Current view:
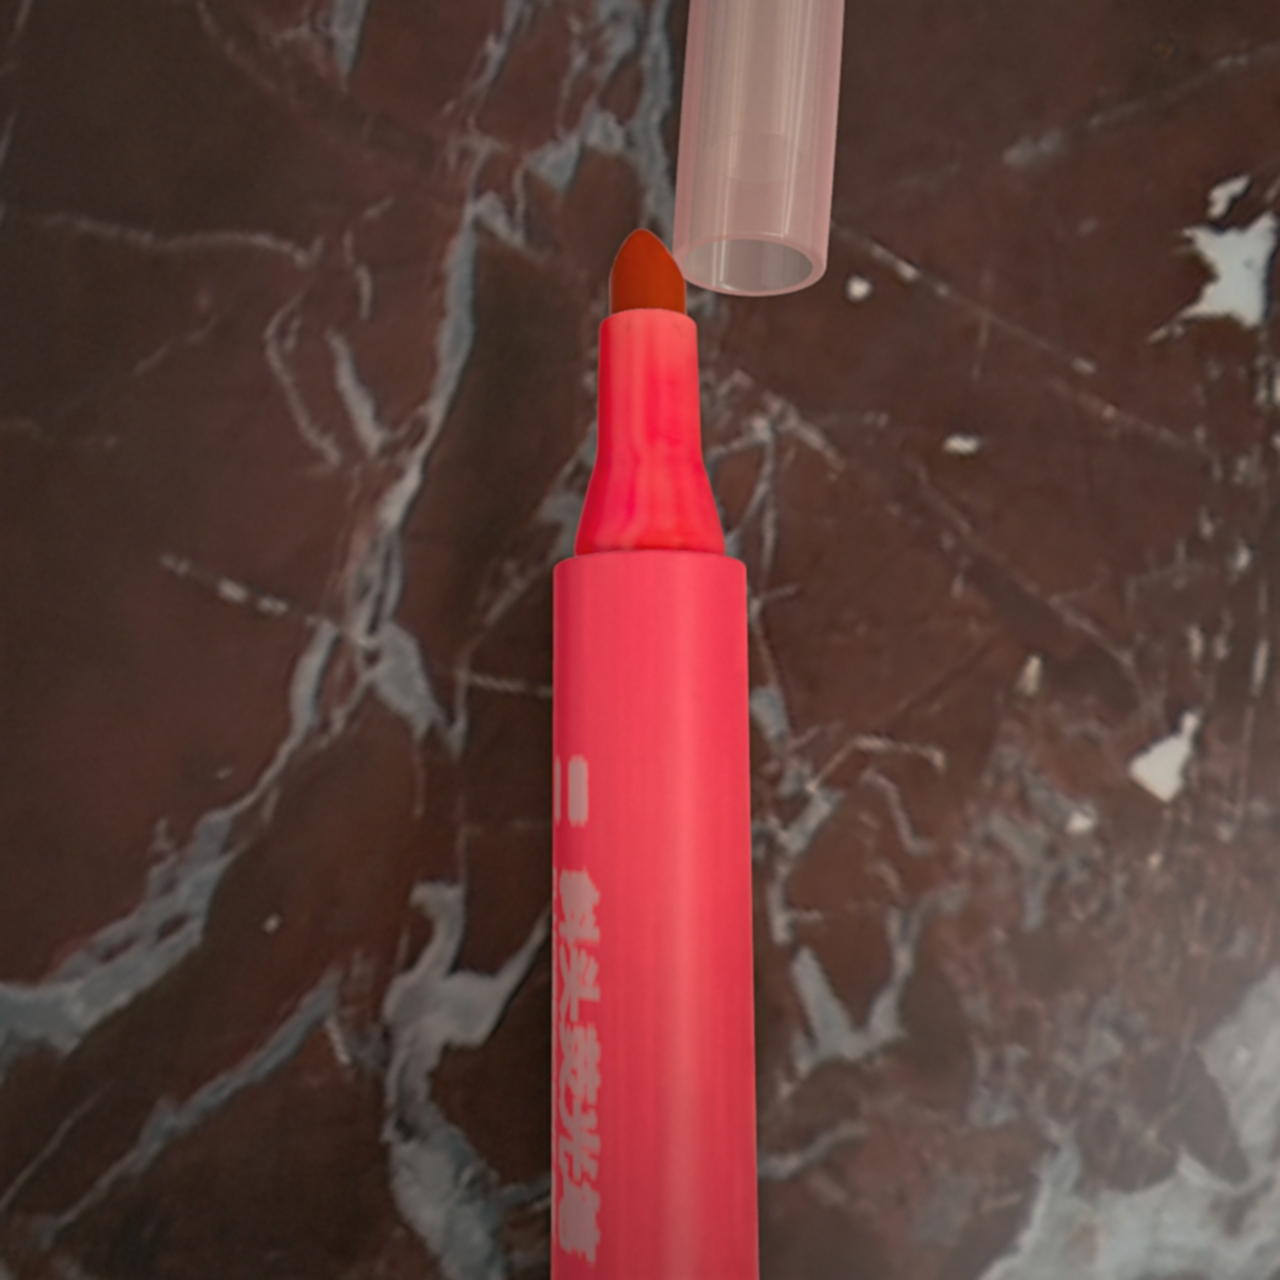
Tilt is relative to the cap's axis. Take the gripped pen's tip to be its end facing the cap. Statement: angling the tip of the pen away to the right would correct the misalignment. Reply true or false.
true
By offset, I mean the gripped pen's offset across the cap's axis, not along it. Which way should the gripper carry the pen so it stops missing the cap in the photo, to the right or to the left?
It should carry it to the right.
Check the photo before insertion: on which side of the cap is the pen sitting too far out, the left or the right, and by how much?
The left, 8.8 mm
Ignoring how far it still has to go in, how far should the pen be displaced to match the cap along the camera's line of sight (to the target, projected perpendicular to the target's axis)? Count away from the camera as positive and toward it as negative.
+16.4 mm
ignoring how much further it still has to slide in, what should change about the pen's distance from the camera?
make it farther
